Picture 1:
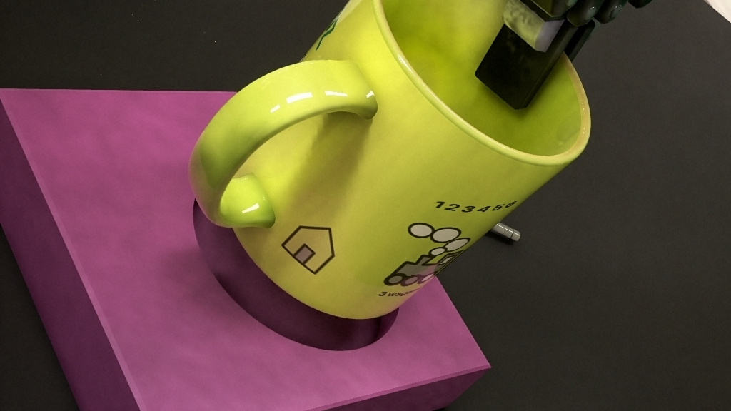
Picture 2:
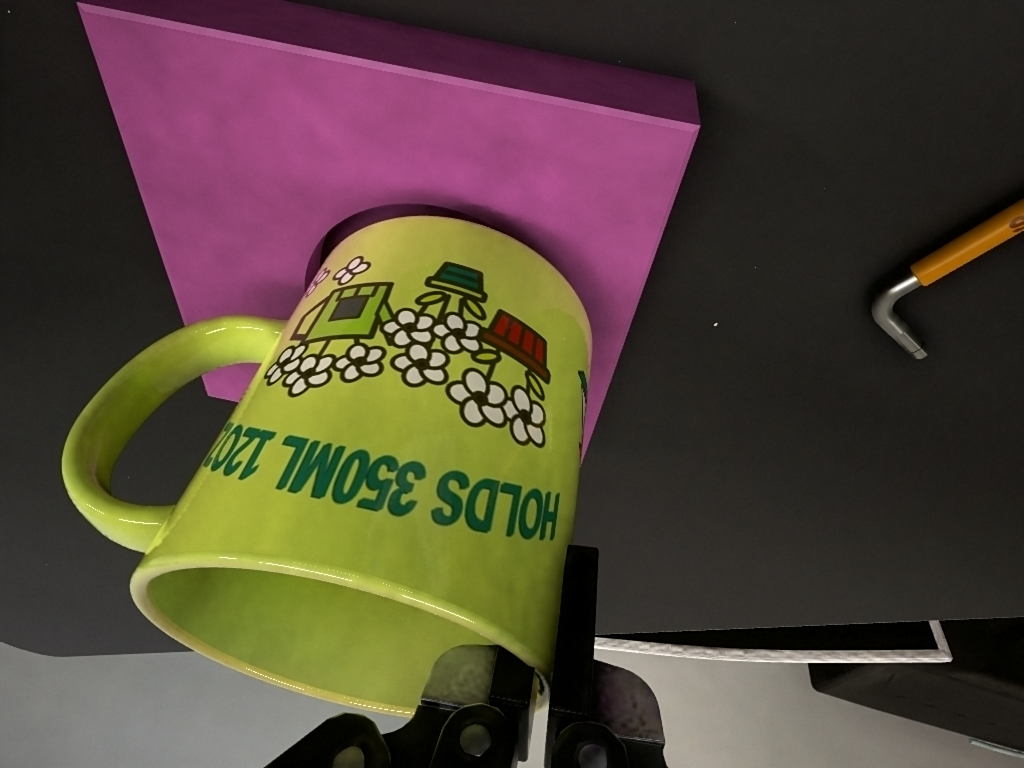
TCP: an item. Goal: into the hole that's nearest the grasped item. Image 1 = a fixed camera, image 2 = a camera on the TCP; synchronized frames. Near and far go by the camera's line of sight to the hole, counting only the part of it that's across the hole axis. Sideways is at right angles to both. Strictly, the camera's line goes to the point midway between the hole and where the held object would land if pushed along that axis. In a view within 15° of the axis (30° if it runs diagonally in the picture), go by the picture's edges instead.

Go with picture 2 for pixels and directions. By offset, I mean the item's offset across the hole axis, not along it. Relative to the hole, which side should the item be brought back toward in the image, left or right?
Left

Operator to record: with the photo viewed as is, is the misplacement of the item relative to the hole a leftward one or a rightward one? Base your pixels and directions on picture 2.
Rightward

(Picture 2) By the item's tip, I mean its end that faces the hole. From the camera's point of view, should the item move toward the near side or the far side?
Toward the far side.

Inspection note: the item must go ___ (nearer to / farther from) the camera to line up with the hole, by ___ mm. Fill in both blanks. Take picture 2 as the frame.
Farther from, 7.8 mm

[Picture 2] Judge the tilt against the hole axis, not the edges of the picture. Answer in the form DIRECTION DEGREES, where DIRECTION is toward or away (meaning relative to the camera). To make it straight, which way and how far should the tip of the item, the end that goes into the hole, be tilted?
away 4
